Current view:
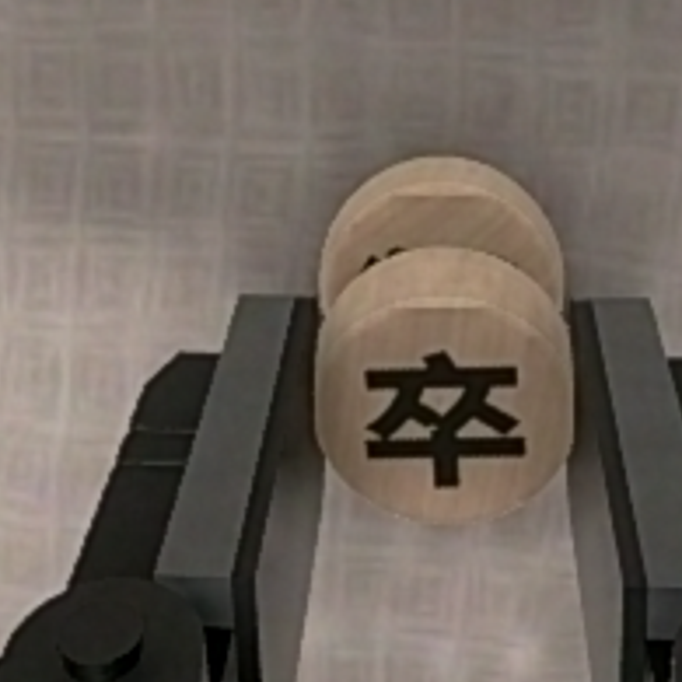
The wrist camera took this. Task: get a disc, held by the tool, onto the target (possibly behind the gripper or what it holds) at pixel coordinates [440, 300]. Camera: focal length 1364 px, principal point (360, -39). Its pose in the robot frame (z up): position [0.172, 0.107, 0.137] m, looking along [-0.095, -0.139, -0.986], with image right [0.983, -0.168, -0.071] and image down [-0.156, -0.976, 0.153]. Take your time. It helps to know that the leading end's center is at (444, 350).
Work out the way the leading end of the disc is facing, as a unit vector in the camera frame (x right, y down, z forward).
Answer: [0.07, -0.30, 0.95]
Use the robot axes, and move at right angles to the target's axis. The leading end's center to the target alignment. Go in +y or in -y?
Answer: +y
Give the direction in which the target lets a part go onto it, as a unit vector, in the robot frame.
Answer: [0.00, 0.00, -1.00]
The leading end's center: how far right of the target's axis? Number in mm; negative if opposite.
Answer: 0.5
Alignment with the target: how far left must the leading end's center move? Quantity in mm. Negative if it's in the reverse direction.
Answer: 0.5
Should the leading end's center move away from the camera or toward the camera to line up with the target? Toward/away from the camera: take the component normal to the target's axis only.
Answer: Toward
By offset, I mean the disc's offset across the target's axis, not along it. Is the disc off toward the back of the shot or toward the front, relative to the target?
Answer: Toward the back
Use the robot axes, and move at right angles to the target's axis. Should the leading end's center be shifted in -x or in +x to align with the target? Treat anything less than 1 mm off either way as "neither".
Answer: neither
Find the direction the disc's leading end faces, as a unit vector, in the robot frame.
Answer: [0.02, 0.15, -0.99]
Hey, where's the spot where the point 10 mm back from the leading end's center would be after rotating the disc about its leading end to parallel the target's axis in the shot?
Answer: (443, 400)
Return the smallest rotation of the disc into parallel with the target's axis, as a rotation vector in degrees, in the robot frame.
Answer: [-8, 1, 0]
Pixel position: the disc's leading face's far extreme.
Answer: (441, 455)
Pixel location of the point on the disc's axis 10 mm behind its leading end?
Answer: (443, 415)
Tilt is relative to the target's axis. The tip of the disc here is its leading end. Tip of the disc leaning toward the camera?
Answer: Yes
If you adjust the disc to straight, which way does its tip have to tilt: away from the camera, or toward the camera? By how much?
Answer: Away from the camera, 8.4 degrees
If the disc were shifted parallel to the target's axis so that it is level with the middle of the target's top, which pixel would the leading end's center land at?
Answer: (445, 331)
